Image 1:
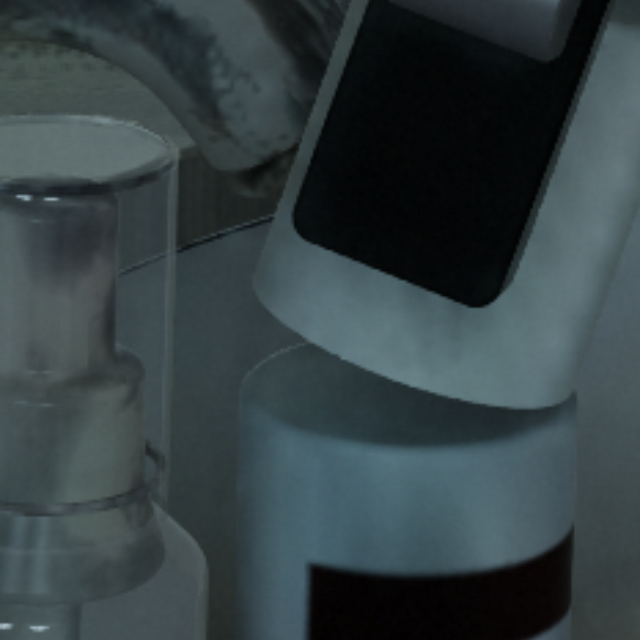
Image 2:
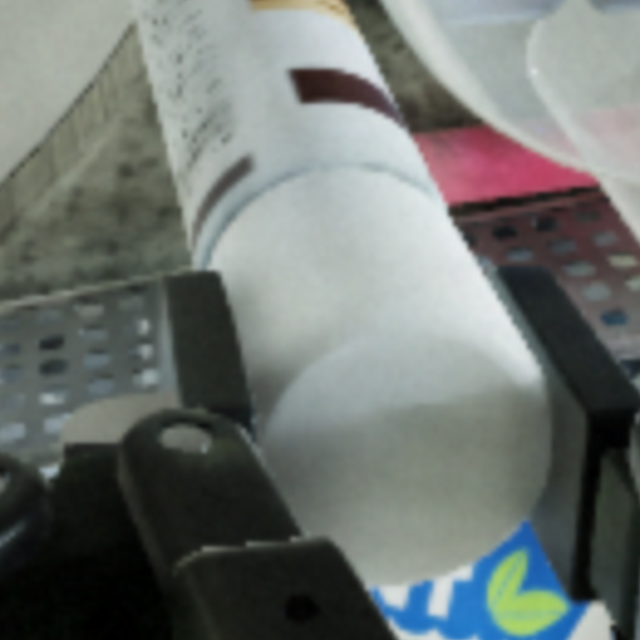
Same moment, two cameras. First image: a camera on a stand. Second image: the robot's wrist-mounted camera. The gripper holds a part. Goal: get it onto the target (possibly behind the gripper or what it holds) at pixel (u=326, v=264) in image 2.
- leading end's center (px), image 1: (413, 334)
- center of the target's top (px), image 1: (410, 385)
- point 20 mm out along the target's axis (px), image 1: (415, 197)
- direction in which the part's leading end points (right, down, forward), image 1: [-0.32, 0.91, 0.28]
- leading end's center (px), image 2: (335, 291)
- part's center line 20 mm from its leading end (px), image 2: (363, 364)
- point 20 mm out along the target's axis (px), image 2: (364, 371)
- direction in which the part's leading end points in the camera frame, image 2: [-0.01, -0.30, 0.96]
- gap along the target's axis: 5.4 mm
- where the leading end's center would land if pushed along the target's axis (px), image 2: (326, 264)
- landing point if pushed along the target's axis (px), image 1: (411, 385)
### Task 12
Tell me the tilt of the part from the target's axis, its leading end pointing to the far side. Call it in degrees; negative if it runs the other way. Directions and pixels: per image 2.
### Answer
+17
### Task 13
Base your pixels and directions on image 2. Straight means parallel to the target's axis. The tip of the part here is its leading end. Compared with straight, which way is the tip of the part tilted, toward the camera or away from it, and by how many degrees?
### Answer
Away from the camera, 17°
